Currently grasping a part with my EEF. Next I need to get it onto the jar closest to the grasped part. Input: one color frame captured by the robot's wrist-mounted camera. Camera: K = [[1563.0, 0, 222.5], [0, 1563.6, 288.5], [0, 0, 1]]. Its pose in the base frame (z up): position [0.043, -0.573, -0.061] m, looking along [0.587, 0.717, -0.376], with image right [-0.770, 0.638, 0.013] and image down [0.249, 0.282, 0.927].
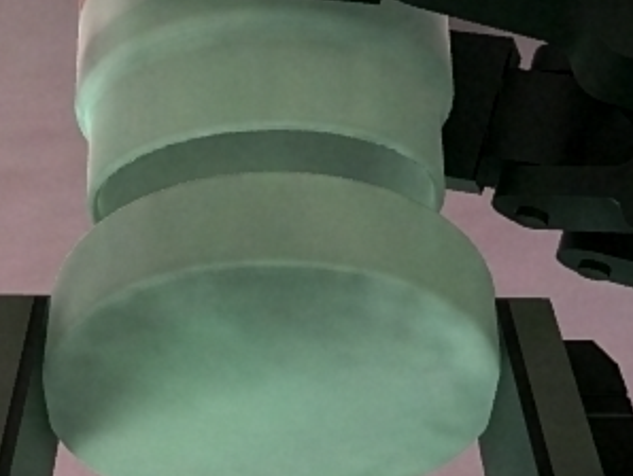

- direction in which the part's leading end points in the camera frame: [0.00, -0.80, 0.60]
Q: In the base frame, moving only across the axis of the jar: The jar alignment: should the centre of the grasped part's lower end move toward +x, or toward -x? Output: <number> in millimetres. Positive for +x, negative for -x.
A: 1.6
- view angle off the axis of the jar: 65°
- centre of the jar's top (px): (267, 210)
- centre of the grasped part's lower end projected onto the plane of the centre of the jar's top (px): (269, 202)
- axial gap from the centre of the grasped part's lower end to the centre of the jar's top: 14.9 mm
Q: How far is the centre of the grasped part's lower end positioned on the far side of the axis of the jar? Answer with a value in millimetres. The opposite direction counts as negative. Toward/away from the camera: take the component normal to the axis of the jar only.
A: -2.3
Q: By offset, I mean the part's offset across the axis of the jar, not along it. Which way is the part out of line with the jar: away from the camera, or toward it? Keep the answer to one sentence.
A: It is out of line toward the camera.
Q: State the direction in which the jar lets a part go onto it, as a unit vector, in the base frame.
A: [0.00, 0.00, -1.00]
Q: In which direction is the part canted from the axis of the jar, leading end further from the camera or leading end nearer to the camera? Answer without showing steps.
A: further
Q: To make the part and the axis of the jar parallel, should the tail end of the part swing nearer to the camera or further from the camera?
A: further
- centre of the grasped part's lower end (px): (272, 312)
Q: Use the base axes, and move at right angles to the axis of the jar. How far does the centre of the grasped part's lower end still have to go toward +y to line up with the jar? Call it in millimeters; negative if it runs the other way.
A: 1.7
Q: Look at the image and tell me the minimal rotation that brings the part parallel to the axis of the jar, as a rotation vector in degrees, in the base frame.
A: [-12, 9, 0]
